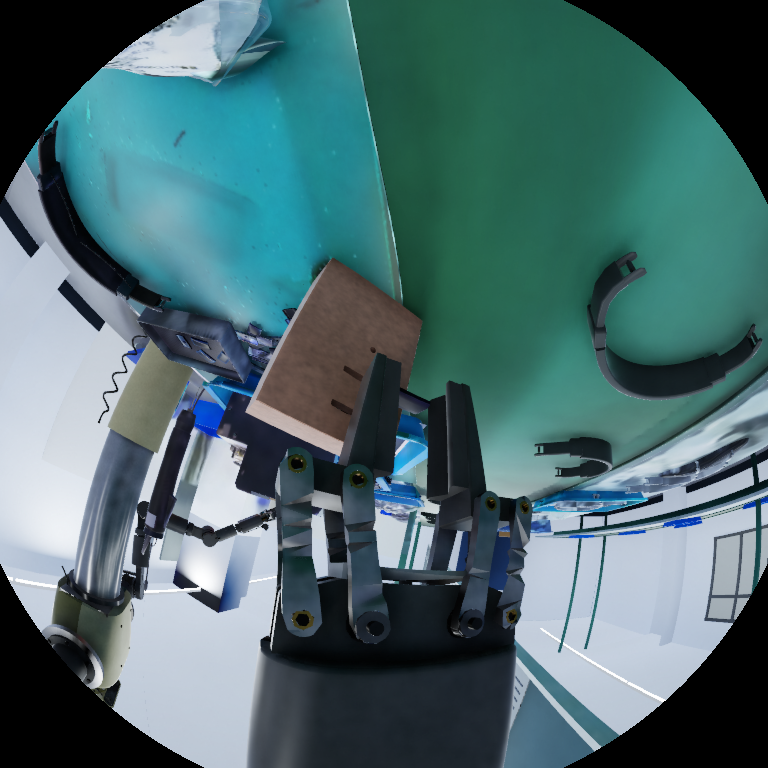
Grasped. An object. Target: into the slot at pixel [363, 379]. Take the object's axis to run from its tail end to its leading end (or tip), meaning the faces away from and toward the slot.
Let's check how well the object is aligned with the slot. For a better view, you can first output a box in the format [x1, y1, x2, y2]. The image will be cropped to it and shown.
[290, 350, 450, 510]
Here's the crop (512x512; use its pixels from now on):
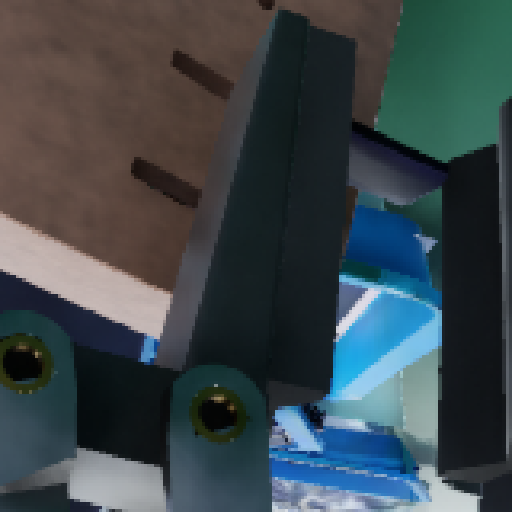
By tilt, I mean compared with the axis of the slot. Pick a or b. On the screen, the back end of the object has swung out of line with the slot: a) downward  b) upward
b
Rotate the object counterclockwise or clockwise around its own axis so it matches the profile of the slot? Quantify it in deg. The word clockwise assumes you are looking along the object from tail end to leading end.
Clockwise, 1.2 deg
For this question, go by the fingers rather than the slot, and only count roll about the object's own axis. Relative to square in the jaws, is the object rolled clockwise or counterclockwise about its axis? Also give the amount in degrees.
Clockwise, 2.7 deg
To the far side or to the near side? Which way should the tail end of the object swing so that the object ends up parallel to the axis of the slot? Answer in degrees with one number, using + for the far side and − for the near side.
2.3
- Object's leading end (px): (337, 175)
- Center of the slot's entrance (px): (234, 94)
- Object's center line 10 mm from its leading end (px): (369, 155)
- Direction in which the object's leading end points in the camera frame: [-0.49, 0.38, 0.78]
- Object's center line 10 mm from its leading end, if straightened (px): (375, 162)
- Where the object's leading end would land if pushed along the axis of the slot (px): (273, 197)
